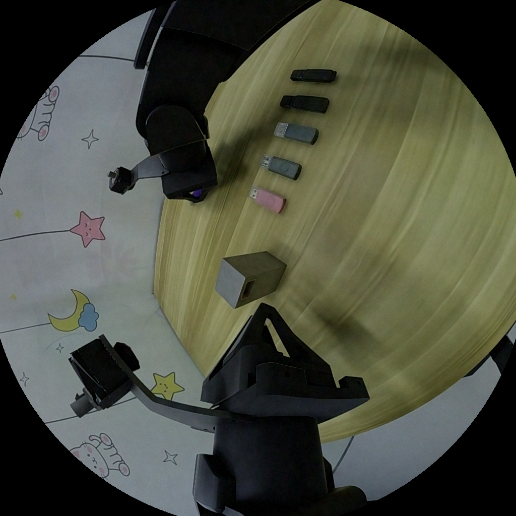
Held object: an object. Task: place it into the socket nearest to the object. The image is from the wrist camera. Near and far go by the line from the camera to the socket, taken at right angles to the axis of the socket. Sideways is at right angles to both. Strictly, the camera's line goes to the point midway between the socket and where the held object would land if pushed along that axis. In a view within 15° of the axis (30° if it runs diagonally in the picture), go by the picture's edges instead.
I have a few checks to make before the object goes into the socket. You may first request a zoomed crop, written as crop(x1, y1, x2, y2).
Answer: crop(210, 240, 310, 340)
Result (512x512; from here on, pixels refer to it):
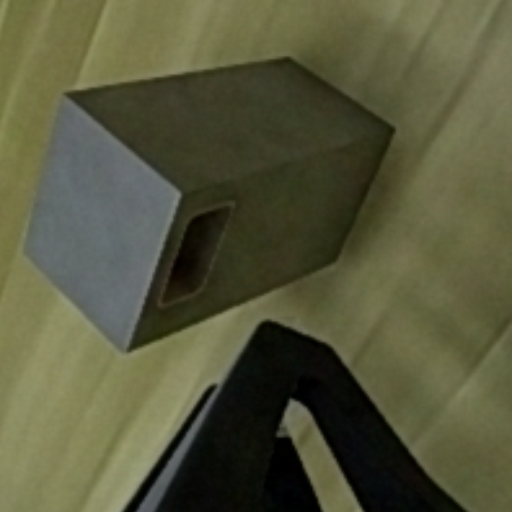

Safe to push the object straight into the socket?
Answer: No. Swing the object's back end 15° toward the top of the picture and 9° to the far side, pivoting on its leading end. Roll it 9° counterclockwise, as seen from its back end. Move the object 4.6 mm toward the top of the picture and 12.5 mm to the near side. Then slide it straight in.

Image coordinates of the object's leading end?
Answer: [261, 345]

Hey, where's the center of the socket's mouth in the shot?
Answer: [195, 255]

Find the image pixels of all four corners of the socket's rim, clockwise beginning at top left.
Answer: [190, 217], [234, 203], [201, 289], [158, 306]

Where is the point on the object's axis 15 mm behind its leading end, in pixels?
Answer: [300, 409]

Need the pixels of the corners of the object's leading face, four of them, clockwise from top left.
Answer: [269, 314], [300, 315], [254, 373], [223, 375]

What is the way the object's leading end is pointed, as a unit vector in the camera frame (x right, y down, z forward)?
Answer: [-0.44, -0.60, 0.67]

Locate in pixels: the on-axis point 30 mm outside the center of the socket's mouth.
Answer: [318, 359]

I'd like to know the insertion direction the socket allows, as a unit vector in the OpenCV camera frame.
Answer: [-0.70, -0.50, 0.52]

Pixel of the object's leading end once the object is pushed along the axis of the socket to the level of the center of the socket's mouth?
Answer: [202, 293]

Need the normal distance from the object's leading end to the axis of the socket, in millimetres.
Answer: 13.3 mm
